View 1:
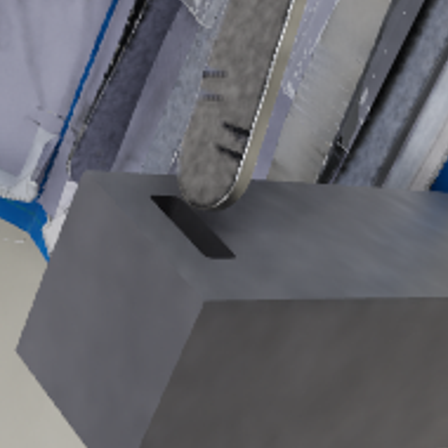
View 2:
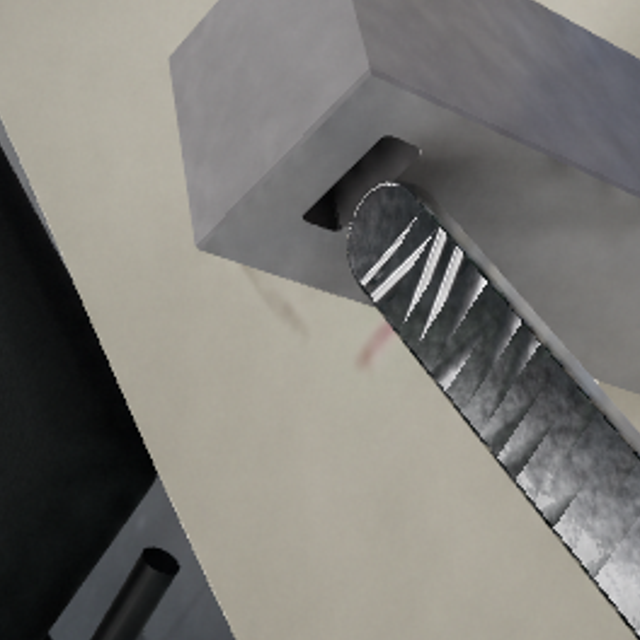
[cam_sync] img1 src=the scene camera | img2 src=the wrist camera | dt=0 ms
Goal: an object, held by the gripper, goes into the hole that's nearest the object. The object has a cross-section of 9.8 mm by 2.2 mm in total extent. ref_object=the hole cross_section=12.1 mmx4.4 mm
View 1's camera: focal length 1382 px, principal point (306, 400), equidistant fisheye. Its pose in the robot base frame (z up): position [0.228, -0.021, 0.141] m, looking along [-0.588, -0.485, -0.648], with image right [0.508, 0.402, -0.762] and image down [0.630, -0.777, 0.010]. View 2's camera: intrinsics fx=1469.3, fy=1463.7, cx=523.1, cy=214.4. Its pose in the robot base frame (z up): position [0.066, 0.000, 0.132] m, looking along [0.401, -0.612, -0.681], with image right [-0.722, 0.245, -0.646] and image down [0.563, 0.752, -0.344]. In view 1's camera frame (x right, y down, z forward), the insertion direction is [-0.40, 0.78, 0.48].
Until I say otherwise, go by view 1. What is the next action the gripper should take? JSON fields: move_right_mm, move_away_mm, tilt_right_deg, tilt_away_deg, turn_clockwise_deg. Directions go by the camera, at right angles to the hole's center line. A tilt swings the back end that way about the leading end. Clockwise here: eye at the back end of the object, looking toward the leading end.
{"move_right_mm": -0.1, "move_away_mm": 0.1, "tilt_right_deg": 7, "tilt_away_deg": -19, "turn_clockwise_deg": 2}
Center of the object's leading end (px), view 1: (201, 209)
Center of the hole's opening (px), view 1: (192, 226)
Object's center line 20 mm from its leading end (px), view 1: (257, 26)
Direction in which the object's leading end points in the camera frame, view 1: [-0.30, 0.93, 0.20]
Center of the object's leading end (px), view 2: (365, 205)
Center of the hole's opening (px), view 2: (361, 185)
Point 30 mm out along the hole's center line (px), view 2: (435, 488)
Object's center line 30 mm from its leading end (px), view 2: (560, 439)
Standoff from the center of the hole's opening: 2.2 mm
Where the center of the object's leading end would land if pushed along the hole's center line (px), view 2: (360, 186)
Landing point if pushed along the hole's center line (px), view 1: (193, 227)
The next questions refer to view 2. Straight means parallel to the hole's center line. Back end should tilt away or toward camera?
away
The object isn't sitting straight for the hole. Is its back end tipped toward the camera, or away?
Toward
